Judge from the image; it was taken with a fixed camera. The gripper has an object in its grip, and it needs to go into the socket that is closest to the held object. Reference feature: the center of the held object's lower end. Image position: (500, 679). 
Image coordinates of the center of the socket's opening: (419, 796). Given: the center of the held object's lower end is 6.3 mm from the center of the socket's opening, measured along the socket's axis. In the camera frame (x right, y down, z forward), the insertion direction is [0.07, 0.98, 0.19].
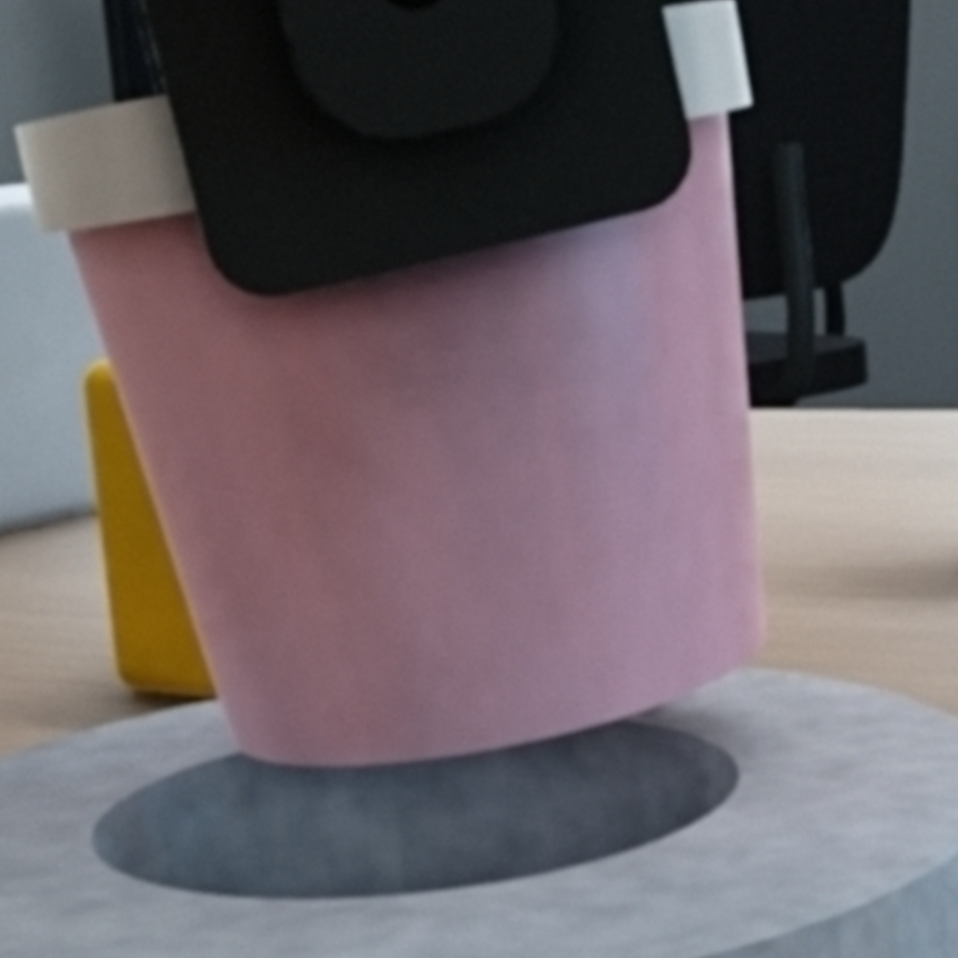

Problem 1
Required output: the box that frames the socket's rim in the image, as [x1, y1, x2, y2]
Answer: [90, 714, 739, 899]
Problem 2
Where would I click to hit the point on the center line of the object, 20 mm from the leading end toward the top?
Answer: (452, 440)
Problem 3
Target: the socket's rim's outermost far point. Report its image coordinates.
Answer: (417, 720)
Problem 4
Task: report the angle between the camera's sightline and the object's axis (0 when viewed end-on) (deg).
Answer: 77
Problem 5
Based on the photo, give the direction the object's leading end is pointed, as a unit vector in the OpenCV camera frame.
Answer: [0.17, 0.97, 0.19]
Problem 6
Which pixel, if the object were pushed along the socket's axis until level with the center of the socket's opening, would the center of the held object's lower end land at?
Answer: (506, 754)
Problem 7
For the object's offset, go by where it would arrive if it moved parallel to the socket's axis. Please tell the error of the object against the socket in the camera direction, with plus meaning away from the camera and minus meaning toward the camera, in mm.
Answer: +10 mm
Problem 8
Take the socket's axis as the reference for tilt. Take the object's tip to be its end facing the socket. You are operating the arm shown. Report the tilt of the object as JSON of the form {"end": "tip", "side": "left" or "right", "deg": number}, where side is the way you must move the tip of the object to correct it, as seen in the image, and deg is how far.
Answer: {"end": "tip", "side": "left", "deg": 6}
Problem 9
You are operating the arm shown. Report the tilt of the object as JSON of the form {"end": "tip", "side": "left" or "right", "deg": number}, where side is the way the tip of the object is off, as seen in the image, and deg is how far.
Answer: {"end": "tip", "side": "right", "deg": 6}
